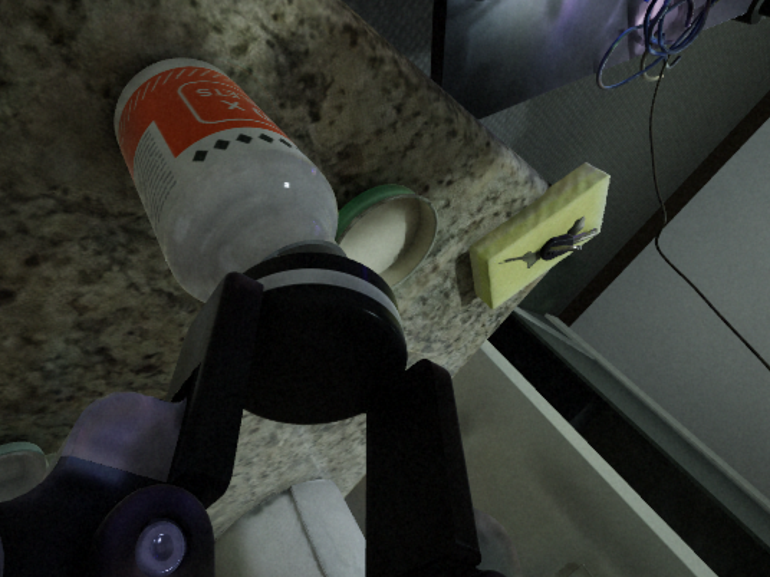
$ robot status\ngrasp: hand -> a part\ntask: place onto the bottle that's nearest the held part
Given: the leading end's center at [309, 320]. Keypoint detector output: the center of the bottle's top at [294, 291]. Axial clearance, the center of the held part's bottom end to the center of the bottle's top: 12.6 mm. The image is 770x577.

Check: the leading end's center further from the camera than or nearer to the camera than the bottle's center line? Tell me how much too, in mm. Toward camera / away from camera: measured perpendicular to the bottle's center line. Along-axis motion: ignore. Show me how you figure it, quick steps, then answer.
Leading end at [309, 320], bottle at [294, 291]
Gap along the axis ≈ 12.6 mm
Pushed straight on, it lands at [285, 285]
Its miss has a component of 10.2 px nearer to the camera
Scale that way ≈ 2.61 px/mm
Offset = 10.2 / 2.61 = 3.9 mm
Answer: Nearer, 3.9 mm

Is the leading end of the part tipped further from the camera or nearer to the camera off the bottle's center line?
Further

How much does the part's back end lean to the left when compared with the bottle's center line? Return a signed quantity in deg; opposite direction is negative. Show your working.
Leading end at [309, 320]
10 mm back along its center line: [309, 355]
If it were straight, that would be at [330, 353]
The difference has a component of 18.6 px to the left
At about 4.81 px/mm, that's 18.6 / 4.81 = 3.9 mm
Its back end leans asin(3.9 / 10) = 23° that way, so its leading end points to the right
Answer: 23
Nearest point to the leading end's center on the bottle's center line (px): [318, 326]
